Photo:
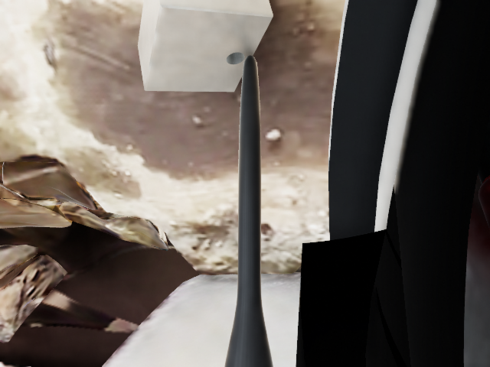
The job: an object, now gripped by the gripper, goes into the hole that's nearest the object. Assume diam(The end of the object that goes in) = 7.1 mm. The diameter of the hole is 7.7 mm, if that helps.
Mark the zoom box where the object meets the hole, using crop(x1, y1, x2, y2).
crop(180, 30, 280, 130)
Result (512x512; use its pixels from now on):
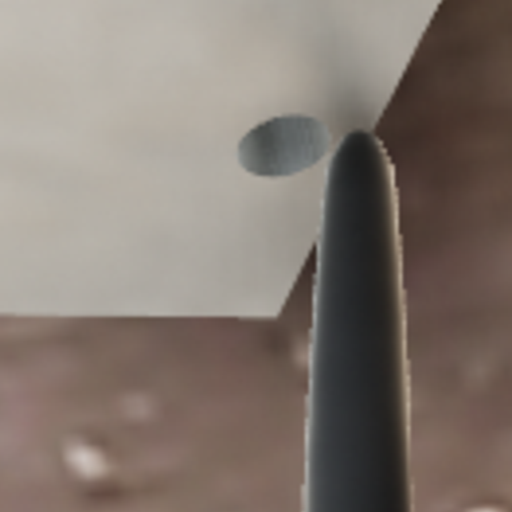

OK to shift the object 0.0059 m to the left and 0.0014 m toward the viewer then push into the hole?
No. Tilt the object's tail end 11 degrees to the right and 12 degrees away from the viewer, pivoting on its leading end. Then make that move, and guide it straight in.
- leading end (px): [359, 146]
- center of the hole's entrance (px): [283, 146]
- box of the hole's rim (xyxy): [236, 115, 330, 177]
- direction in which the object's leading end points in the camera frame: [0.01, -0.87, 0.49]

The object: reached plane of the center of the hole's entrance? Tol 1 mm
yes
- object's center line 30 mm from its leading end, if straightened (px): [443, 469]
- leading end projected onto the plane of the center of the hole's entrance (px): [357, 137]
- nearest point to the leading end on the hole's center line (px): [285, 155]
